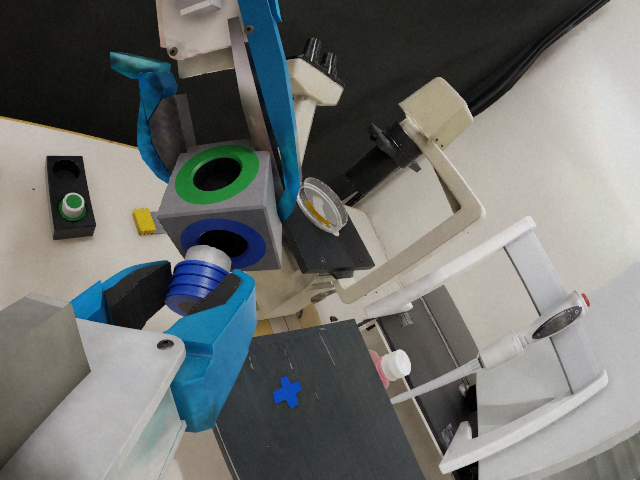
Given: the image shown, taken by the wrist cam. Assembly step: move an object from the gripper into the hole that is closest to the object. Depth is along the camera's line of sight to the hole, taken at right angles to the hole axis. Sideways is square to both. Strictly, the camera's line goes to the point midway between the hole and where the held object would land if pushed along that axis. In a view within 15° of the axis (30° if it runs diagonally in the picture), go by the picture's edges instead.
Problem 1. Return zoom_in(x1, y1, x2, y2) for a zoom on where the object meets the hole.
zoom_in(160, 210, 290, 340)
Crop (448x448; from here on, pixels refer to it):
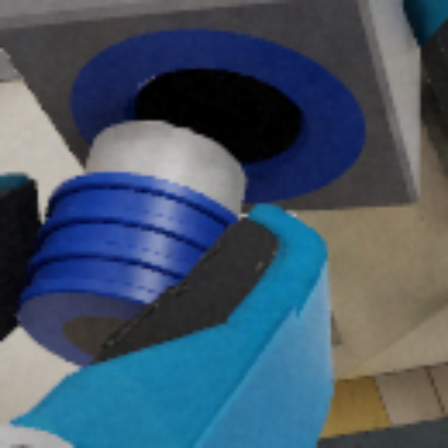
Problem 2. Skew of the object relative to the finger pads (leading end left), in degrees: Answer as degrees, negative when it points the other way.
1
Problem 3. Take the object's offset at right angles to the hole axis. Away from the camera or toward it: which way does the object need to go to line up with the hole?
toward
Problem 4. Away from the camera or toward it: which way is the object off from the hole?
away
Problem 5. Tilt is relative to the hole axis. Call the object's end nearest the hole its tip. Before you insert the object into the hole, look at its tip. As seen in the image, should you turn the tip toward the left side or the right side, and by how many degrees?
The left side, 5 degrees
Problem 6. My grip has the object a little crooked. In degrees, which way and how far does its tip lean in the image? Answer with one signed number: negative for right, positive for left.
-5°
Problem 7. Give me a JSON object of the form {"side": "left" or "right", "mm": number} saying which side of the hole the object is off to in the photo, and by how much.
{"side": "left", "mm": 8.1}
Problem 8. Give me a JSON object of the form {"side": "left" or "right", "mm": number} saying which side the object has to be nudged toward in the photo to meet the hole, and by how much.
{"side": "right", "mm": 8.1}
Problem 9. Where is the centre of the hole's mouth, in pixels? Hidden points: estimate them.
x=216, y=126
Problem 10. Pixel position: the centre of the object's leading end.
x=169, y=165
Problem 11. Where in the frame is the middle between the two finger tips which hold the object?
x=148, y=268
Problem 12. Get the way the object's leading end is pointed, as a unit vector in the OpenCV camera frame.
[0.02, -0.80, 0.60]
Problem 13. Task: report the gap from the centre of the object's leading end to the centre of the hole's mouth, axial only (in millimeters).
3.3
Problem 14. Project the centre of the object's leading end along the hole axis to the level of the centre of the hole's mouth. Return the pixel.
x=171, y=151
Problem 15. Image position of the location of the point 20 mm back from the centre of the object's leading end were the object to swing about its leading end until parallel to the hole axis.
x=156, y=254
